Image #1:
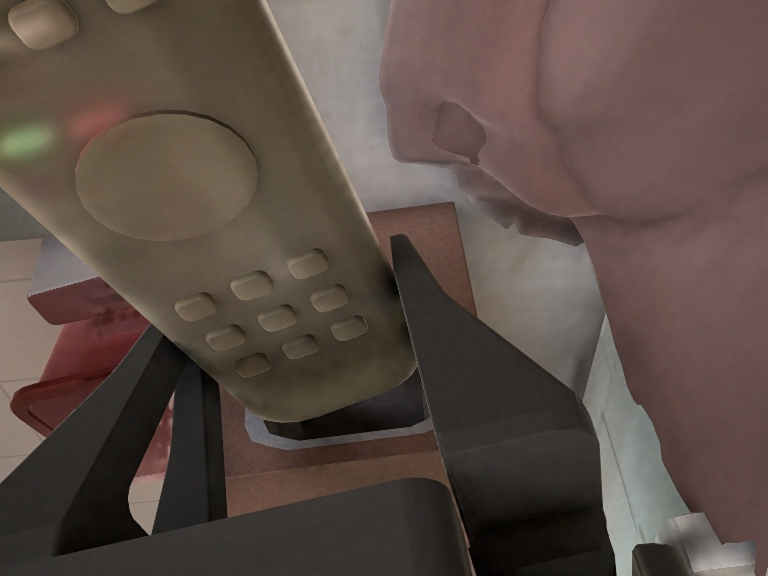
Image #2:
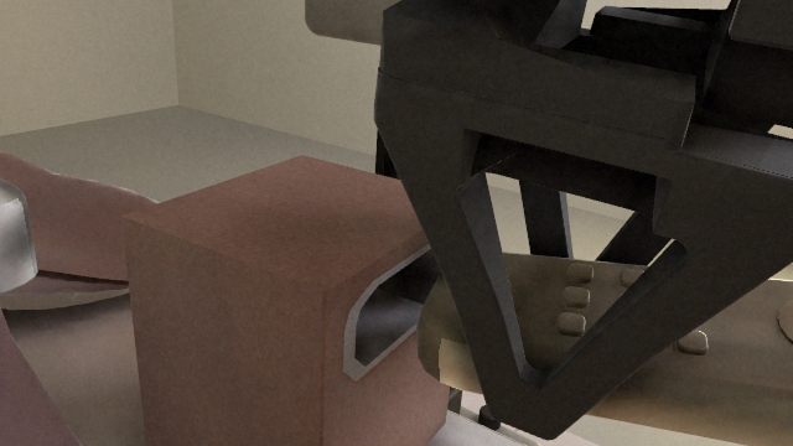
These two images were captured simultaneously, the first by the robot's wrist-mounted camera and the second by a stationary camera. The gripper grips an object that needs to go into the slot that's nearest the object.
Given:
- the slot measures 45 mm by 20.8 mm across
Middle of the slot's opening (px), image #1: [352, 397]
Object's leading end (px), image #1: [346, 383]
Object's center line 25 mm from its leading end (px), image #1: [311, 336]
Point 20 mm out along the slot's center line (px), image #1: [341, 351]
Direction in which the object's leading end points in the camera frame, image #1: [0.27, 0.51, 0.82]
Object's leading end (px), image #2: [428, 307]
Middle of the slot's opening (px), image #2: [405, 300]
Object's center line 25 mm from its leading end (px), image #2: [527, 321]
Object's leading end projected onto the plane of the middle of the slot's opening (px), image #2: [406, 299]
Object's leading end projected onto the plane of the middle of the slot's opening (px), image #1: [350, 398]
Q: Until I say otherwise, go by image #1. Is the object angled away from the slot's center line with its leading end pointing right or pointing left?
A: Right
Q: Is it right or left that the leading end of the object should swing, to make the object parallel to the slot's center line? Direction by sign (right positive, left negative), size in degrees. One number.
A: -12
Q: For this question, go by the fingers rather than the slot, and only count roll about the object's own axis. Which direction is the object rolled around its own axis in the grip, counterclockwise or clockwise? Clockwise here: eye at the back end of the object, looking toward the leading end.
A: Counterclockwise
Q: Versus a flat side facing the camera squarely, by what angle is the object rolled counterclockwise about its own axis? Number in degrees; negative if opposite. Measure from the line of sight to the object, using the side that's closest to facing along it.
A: -20
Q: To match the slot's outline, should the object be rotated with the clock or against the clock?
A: with
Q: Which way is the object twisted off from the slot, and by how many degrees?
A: Counterclockwise, 8°
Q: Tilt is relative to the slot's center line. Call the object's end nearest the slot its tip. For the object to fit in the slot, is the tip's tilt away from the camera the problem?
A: Yes
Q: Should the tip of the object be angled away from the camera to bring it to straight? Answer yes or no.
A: no
